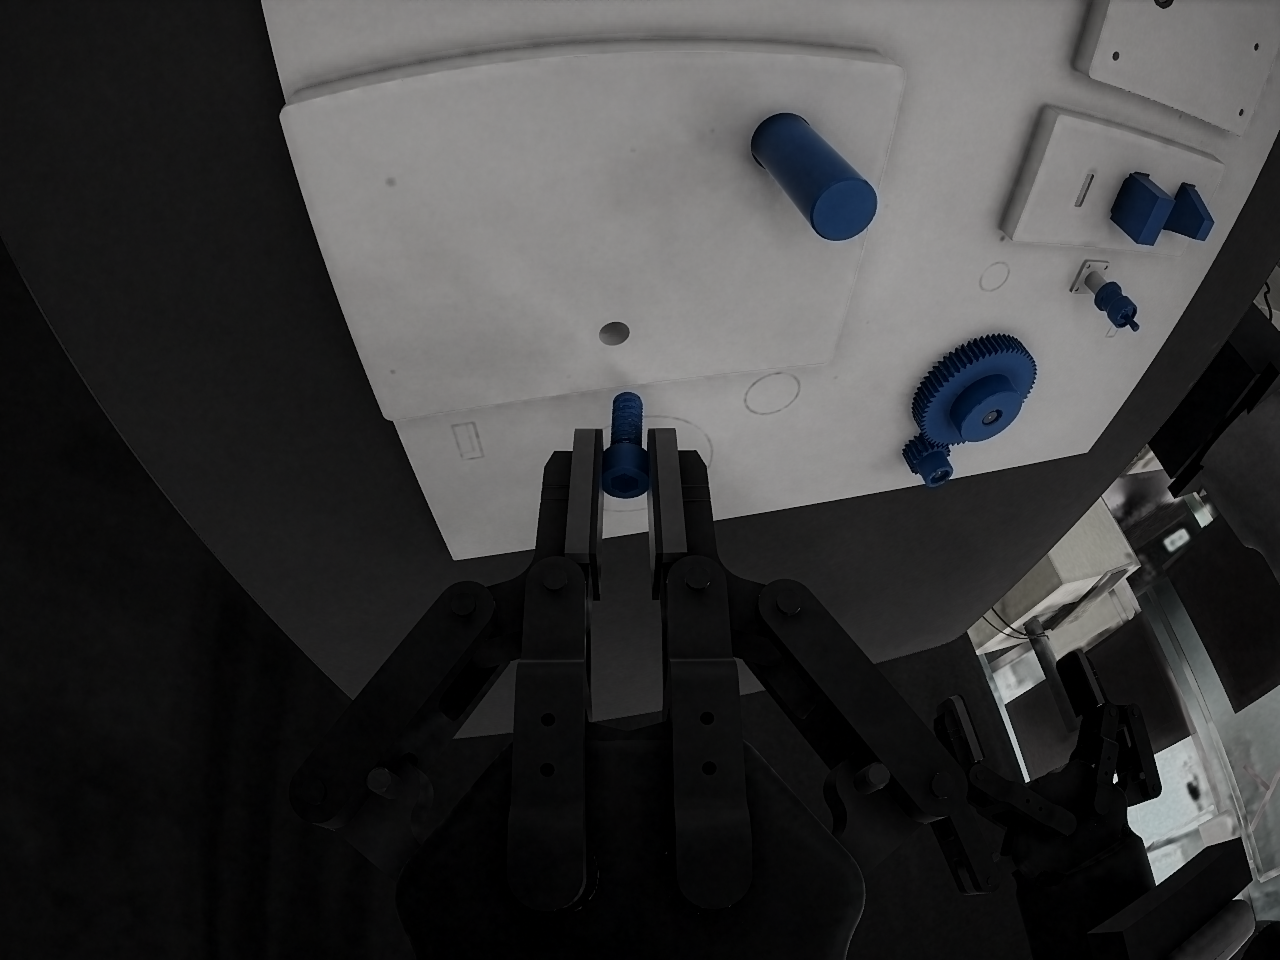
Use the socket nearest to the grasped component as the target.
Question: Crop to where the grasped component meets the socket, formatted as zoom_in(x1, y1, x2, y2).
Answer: zoom_in(480, 300, 720, 540)
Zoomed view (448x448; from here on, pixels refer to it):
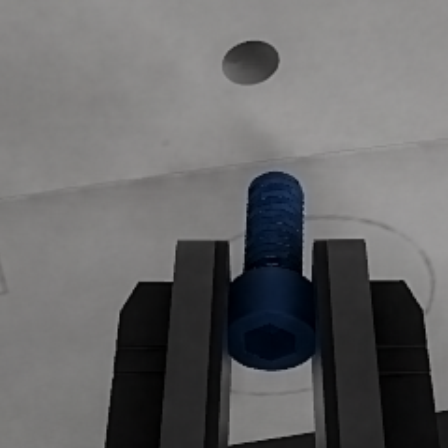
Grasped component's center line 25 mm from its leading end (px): [271, 324]
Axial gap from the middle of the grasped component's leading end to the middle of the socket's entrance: 24 mm

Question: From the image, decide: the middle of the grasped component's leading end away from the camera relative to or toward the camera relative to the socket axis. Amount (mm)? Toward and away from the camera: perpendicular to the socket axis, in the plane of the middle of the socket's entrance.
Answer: Away, 4 mm

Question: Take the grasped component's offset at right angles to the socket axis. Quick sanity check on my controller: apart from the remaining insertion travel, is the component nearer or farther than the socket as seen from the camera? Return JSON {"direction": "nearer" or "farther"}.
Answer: {"direction": "farther"}
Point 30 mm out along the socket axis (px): [285, 198]
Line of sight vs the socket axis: 40.7°
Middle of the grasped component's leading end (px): [276, 191]
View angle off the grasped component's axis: 44.6°
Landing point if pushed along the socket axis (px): [248, 84]
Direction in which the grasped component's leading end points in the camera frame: [0.01, -0.78, 0.62]

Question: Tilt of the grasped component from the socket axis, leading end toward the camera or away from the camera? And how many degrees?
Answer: Away, 3.7°

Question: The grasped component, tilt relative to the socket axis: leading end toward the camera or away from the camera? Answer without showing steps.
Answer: Away

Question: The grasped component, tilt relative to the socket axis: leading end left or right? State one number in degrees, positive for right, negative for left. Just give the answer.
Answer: 11.4
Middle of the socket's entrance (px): [250, 63]

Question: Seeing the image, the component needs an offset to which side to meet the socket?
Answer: The right

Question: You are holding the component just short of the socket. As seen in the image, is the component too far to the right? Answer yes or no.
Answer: No
